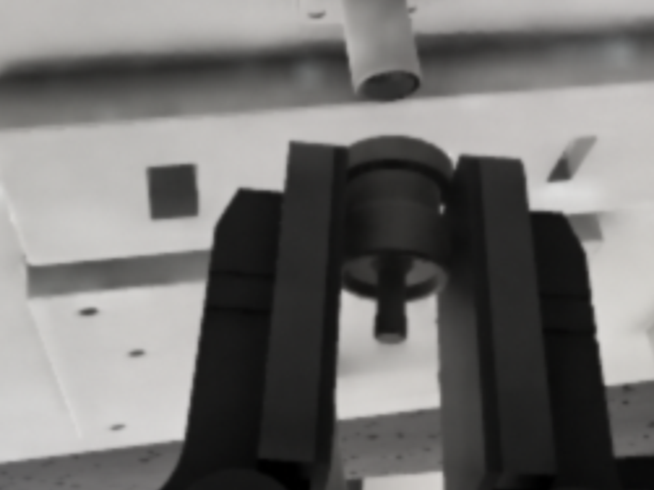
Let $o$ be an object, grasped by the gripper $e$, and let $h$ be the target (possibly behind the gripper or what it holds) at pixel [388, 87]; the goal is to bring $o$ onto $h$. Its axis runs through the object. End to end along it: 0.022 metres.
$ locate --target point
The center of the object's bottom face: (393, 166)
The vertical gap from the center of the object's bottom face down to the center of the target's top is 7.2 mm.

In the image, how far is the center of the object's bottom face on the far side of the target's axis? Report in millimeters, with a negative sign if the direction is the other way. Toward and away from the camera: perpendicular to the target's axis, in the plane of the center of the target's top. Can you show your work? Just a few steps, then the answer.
Leading end at (393, 166), target at (388, 87)
Gap along the axis ≈ 7.2 mm
Pushed straight on, it lands at (384, 114)
Its miss has a component of 25.6 px farther from the camera
Scale that way ≈ 3.75 px/mm
Offset = 25.6 / 3.75 = 6.8 mm
=> +6.8
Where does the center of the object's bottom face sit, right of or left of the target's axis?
left
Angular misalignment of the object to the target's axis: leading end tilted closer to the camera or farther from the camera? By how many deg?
8 degrees farther
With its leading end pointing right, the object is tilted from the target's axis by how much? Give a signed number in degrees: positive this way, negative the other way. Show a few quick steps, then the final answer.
Leading end at (393, 166)
20 mm back along its center line: (390, 320)
If it were straight, that would be at (421, 325)
The difference has a component of 29.3 px left
At about 8.9 px/mm, that's 29.3 / 8.9 = 3.3 mm
Its tail end leans asin(3.3 / 20) = 9° that way, so its leading end points right
=> +9
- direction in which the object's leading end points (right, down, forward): [0.03, -0.79, 0.61]
